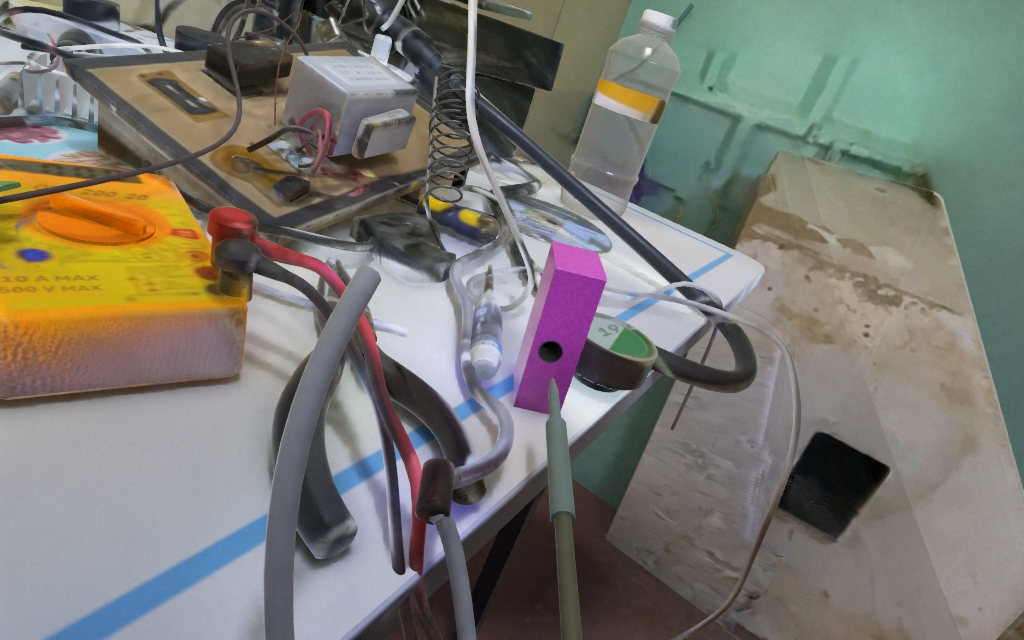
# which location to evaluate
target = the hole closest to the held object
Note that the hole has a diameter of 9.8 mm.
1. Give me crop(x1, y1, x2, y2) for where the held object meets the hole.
crop(480, 320, 620, 460)
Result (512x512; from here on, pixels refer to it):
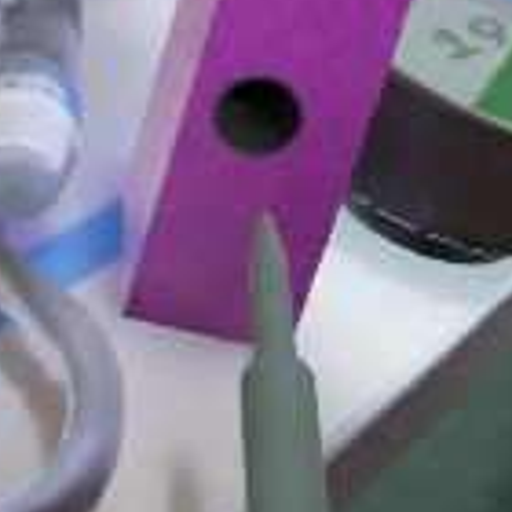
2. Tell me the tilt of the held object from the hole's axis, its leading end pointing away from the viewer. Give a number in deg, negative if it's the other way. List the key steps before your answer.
Leading end at [264, 217]
30 mm back along its center line: [278, 402]
If it were straight, that would be at [279, 384]
The difference has a component of 18.1 px away from the viewer
At about 8.58 px/mm, that's 18.1 / 8.58 = 2.1 mm
Its tail end leans asin(2.1 / 30) = 4° that way, so its leading end points toward the viewer
Final answer: -4
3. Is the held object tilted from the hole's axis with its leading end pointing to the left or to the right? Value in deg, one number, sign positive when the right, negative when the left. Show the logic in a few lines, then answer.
Leading end at [264, 217]
30 mm back along its center line: [278, 402]
If it were straight, that would be at [279, 384]
The difference has a component of 2.5 px to the left
At about 10.53 px/mm, that's 2.5 / 10.53 = 0.2 mm
Its tail end leans asin(0.2 / 30) = 0° that way
Final answer: 0
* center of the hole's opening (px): [258, 116]
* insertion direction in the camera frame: [0.02, -0.44, 0.90]
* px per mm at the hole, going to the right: 8.6
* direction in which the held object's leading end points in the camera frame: [0.02, -0.50, 0.87]
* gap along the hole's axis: 22.2 mm
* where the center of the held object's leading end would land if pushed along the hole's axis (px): [255, 116]
